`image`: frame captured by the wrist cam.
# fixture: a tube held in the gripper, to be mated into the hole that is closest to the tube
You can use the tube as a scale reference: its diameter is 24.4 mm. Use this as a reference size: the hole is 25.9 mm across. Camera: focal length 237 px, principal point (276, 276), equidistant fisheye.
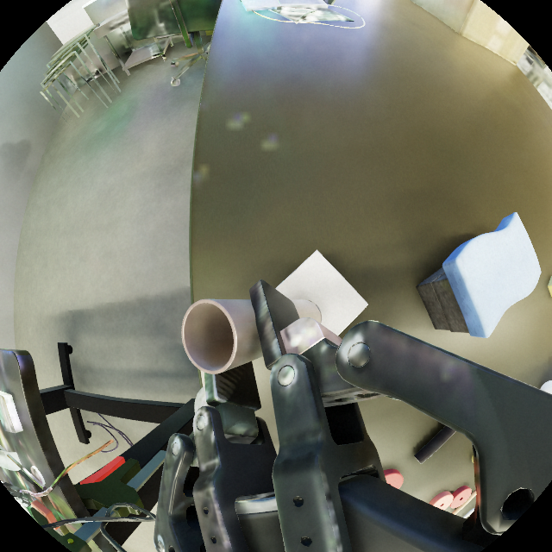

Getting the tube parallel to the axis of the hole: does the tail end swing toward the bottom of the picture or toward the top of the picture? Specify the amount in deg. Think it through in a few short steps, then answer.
Leading end at (302, 318)
50 mm back along its center line: (265, 326)
If it were straight, that would be at (310, 320)
The difference has a component of 5.9 px toward the bottom of the picture
At about 2.24 px/mm, that's 5.9 / 2.24 = 2.6 mm
Its tail end leans asin(2.6 / 50) = 3° that way, so its leading end points toward the top of the picture
Answer: 3° up

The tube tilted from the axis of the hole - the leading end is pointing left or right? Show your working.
Leading end at (302, 318)
50 mm back along its center line: (265, 326)
If it were straight, that would be at (310, 320)
The difference has a component of 45.7 px left
At about 2.25 px/mm, that's 45.7 / 2.25 = 20.3 mm
Its tail end leans asin(20.3 / 50) = 24° that way, so its leading end points right
Answer: Right
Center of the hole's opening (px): (302, 318)
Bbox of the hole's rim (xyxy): [283, 298, 321, 337]
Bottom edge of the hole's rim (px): (302, 337)
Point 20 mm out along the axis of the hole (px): (305, 318)
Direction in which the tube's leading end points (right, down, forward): [0.44, 0.09, 0.89]

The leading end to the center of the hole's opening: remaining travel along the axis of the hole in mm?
Hard to tell when looking along the axis: probably 0 to 13 mm. A side view would help.
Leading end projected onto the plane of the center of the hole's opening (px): (302, 318)
